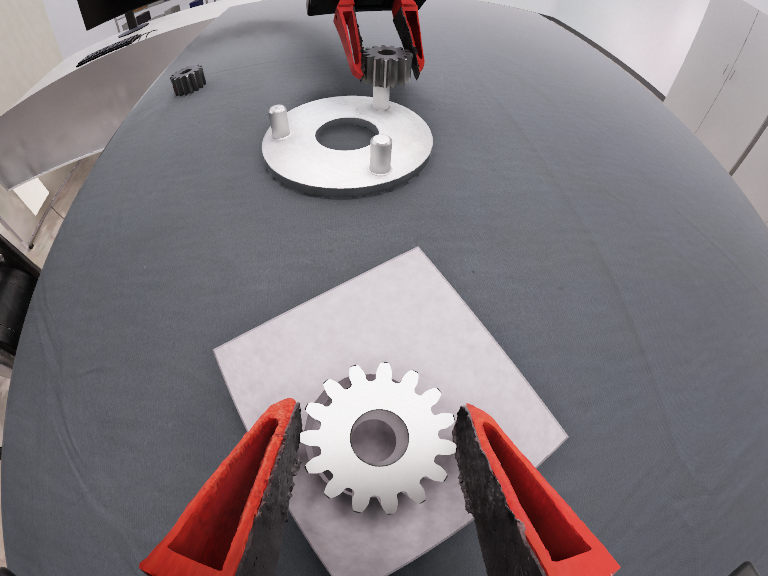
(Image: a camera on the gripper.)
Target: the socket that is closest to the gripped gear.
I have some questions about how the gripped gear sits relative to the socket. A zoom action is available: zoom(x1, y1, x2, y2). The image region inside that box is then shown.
zoom(320, 300, 550, 530)
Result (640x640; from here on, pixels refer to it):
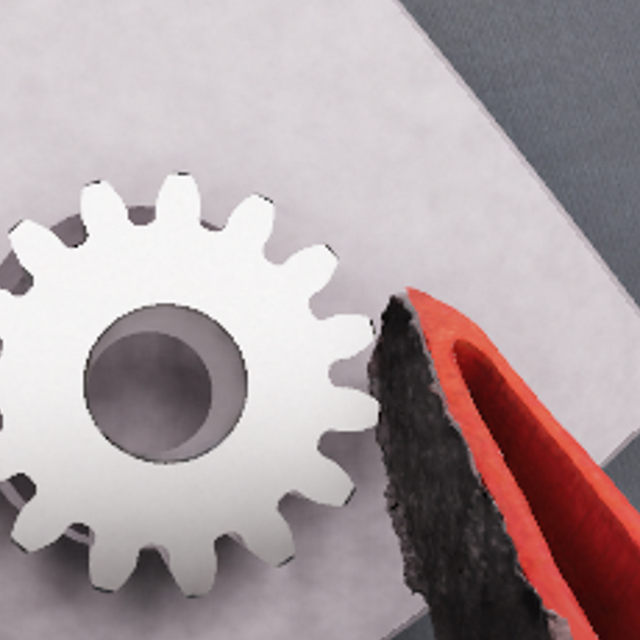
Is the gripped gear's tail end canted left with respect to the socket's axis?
No
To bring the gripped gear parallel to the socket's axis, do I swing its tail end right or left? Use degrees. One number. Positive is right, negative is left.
-3
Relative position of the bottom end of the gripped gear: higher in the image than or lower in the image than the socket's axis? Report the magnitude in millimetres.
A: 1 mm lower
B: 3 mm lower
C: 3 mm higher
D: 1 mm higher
B
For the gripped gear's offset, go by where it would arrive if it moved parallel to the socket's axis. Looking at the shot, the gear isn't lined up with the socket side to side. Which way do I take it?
Left
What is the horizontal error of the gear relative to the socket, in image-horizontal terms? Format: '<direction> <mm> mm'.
right 2 mm
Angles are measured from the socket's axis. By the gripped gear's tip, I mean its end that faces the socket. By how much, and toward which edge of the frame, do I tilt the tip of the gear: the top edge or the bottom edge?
4° toward the bottom edge
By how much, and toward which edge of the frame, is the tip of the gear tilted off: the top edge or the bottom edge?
4° toward the top edge
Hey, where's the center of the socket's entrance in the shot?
[133, 374]
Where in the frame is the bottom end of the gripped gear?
[149, 392]
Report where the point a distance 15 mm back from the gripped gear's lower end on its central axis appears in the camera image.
[158, 387]
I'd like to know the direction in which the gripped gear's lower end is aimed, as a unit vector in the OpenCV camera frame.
[-0.09, 0.46, 0.88]
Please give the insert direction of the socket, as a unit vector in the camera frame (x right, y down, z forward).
[-0.05, 0.52, 0.85]
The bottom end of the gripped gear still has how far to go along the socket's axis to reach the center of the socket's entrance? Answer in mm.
Hard to tell when looking along the axis: about 0 to 12 mm. A side view would settle it.
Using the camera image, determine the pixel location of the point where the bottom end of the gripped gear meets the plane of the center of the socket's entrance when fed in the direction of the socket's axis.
[148, 396]
